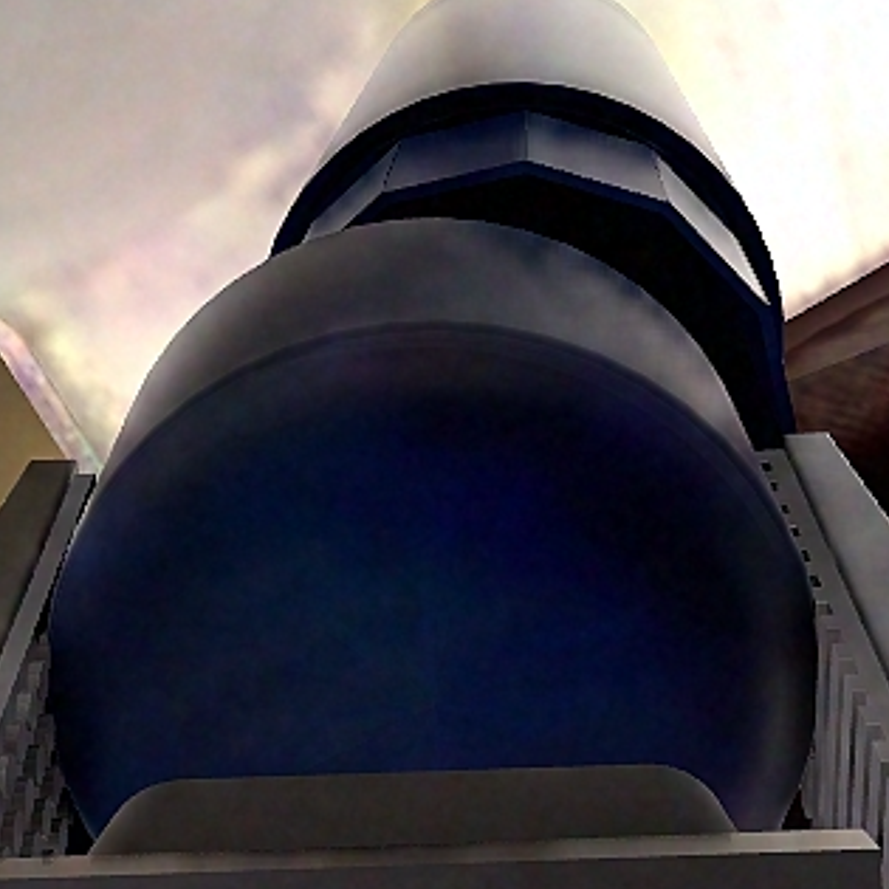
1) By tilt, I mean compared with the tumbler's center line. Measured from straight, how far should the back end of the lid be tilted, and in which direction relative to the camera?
2°, toward the camera

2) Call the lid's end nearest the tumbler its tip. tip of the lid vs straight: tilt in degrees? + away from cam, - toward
-2°

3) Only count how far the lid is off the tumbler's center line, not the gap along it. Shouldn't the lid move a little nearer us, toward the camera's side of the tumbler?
Yes

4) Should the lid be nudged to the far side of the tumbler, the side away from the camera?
No

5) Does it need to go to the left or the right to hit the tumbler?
right

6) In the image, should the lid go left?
No

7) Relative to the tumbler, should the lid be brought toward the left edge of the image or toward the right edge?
It should be brought toward the right edge.

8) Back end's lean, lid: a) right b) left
a

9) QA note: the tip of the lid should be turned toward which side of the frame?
Right

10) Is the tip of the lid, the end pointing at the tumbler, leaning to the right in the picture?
No
